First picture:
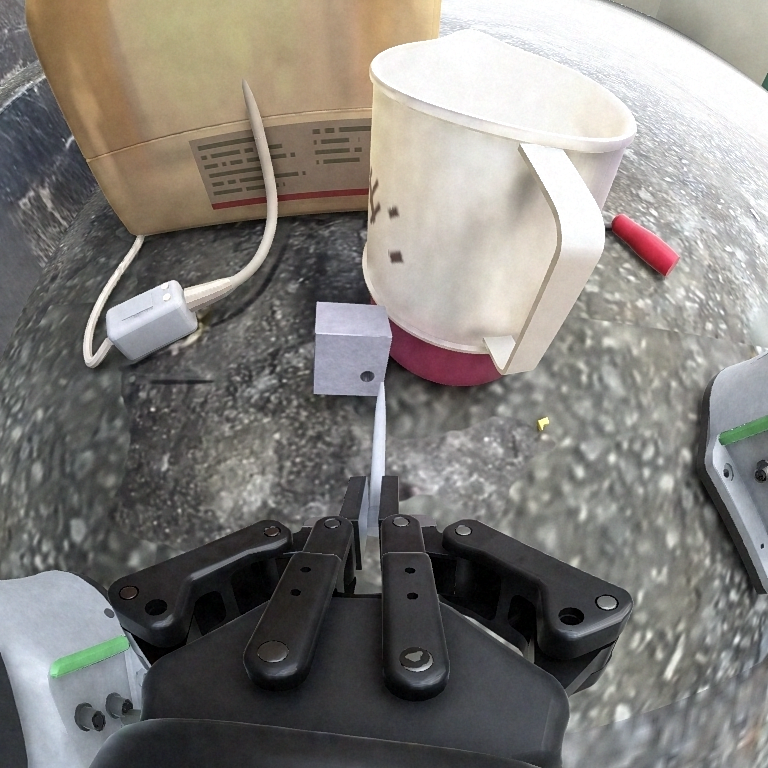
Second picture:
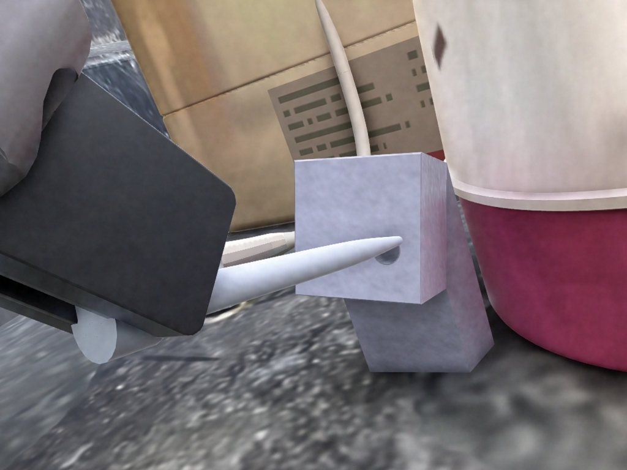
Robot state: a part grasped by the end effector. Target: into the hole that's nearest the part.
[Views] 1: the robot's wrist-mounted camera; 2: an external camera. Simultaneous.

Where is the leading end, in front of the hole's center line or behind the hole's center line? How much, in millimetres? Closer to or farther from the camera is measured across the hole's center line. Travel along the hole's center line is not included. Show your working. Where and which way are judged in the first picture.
The first picture: leading end at (381, 383), hole at (367, 376)
The second picture: leading end at (398, 240), hole at (386, 250)
Let g be the gap along the axis, d the offset away from the first picture's camera, and s the offset to the right in the first picture
s ≈ 7.5 mm
In the first picture it looks 4.9 mm out along the axis: 0.64 g + 0.77 d - 0.02 s = 4.9
In the second picture it looks -1.9 mm across the axis (down is positive): 1.0 d - 0.01 s = -1.9
Solving: g = 10.1 mm, d = -1.8 mm
Answer: in front, 1.8 mm

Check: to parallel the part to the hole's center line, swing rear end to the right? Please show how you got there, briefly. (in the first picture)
Leading end at (381, 383)
50 mm back along its center line: (378, 457)
If it were straight, that would be at (393, 453)
The difference has a component of 15.6 px to the left
At about 2.15 px/mm, that's 15.6 / 2.15 = 7.3 mm
Its rear end leans asin(7.3 / 50) = 8° that way, so its leading end points to the right
Answer: yes

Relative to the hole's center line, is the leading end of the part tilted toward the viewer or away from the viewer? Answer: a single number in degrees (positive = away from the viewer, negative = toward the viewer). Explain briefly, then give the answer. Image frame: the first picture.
Leading end at (381, 383)
50 mm back along its center line: (378, 457)
If it were straight, that would be at (393, 453)
The difference has a component of 2.3 px away from the viewer
At about 1.32 px/mm, that's 2.3 / 1.32 = 1.7 mm
Its rear end leans asin(1.7 / 50) = 2° that way, so its leading end points toward the viewer
Answer: -2

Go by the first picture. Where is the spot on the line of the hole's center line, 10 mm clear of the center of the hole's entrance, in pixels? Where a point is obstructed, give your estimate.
(368, 387)

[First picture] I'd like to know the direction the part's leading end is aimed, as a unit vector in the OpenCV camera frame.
[0.03, -0.69, 0.72]

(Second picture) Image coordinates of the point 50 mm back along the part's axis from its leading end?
(284, 271)

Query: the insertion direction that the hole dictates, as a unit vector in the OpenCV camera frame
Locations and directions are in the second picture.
[0.45, -0.04, 0.89]

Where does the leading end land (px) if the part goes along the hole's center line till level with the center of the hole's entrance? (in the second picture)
(409, 238)

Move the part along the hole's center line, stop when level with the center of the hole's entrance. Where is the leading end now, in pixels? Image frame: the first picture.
(379, 372)
